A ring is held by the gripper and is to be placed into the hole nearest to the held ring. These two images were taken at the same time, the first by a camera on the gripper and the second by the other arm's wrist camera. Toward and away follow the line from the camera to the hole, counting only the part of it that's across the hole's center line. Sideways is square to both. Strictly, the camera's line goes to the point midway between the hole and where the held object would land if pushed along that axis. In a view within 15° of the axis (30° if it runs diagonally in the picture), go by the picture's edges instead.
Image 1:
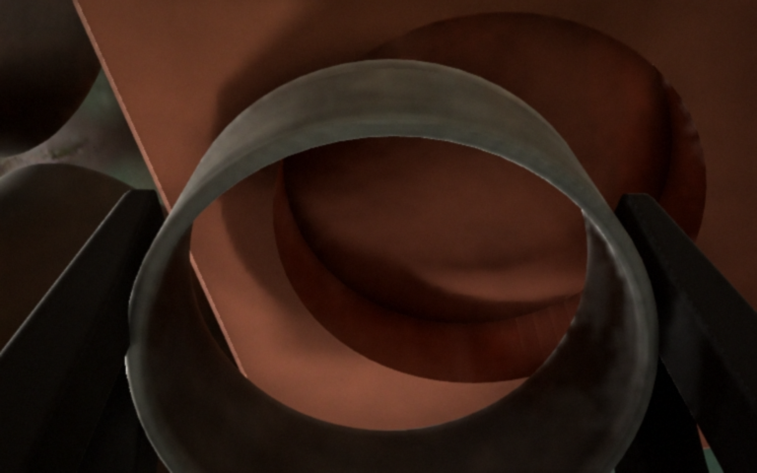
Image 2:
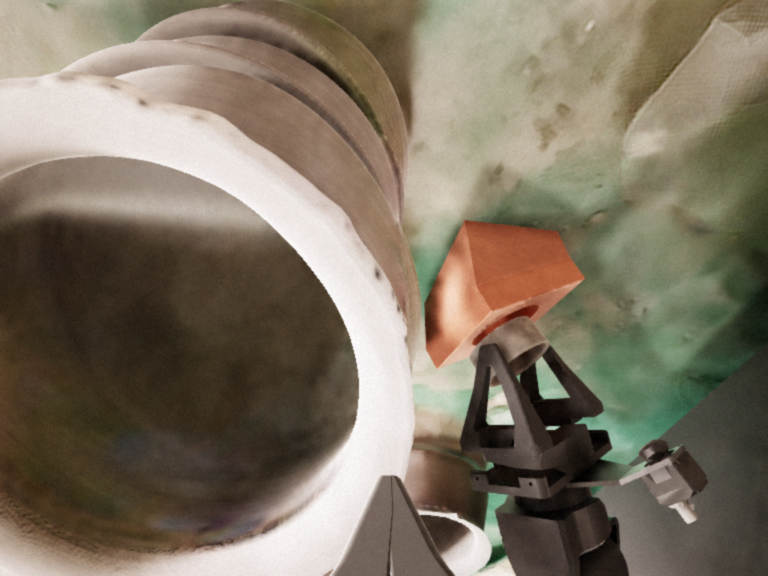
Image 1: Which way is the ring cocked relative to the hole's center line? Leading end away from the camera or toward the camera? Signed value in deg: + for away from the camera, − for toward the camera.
8
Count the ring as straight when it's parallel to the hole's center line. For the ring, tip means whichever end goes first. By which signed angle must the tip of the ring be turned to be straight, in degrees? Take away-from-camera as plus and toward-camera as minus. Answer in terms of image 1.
-8°
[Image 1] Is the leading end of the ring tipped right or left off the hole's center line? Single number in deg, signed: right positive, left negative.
-1
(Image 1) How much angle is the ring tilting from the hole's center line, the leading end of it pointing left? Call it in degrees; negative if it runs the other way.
1
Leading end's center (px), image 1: (388, 268)
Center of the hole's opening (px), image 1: (487, 223)
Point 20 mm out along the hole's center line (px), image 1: (506, 308)
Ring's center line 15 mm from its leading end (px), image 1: (390, 324)
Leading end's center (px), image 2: (499, 339)
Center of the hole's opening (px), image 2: (505, 325)
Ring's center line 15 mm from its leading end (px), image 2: (510, 354)
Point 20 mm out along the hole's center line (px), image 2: (518, 346)
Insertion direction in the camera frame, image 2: [-0.44, -0.81, 0.39]
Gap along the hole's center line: 8.8 mm
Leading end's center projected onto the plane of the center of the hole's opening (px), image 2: (493, 329)
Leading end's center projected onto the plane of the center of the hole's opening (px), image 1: (387, 233)
